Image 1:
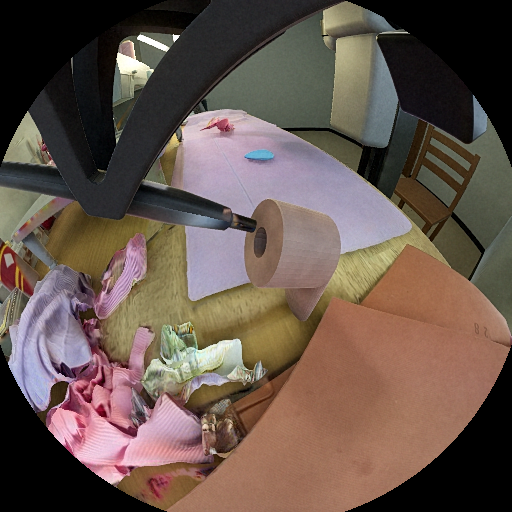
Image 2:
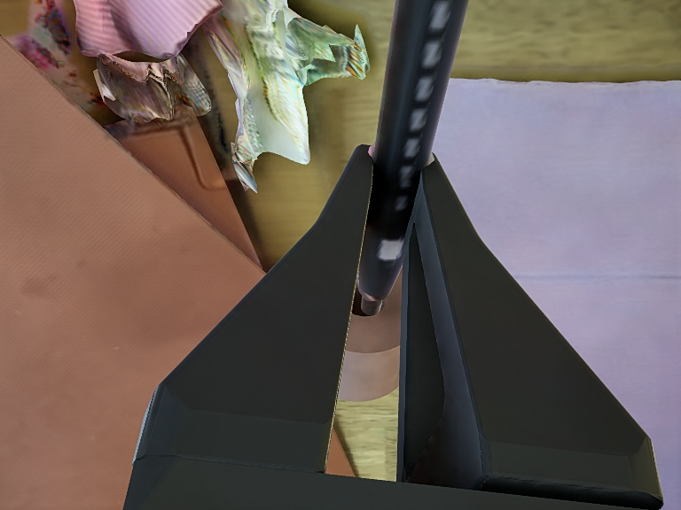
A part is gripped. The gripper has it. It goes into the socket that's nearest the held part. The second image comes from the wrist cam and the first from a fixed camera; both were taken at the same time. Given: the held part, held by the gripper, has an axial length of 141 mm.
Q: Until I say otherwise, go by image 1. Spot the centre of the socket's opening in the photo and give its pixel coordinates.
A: [259, 242]
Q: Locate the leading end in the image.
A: [253, 226]
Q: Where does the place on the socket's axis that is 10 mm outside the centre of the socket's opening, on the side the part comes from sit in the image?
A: [237, 239]
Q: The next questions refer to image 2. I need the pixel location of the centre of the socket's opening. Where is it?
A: [363, 298]
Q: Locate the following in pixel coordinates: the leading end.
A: [370, 306]
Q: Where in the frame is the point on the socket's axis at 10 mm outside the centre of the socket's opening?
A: [366, 277]
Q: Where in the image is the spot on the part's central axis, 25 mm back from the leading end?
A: [379, 261]
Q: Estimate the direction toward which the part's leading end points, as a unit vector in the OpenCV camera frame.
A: [-0.04, 0.51, 0.86]
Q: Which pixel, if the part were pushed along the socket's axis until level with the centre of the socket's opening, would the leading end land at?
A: [369, 316]
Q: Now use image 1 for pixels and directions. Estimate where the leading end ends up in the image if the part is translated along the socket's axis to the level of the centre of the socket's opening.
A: [264, 228]
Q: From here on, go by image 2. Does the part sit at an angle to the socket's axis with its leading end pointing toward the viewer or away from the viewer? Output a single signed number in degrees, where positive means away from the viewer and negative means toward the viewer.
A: +8
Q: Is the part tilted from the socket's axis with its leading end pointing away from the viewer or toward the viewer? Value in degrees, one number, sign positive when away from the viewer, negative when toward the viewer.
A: +8
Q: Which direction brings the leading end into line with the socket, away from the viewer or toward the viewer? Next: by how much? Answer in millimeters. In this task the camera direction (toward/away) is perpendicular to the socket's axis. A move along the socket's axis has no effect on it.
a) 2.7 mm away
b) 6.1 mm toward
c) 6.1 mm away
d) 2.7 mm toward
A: c
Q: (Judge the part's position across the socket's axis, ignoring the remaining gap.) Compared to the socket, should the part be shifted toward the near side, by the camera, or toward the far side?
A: Toward the far side, 6.1 mm.
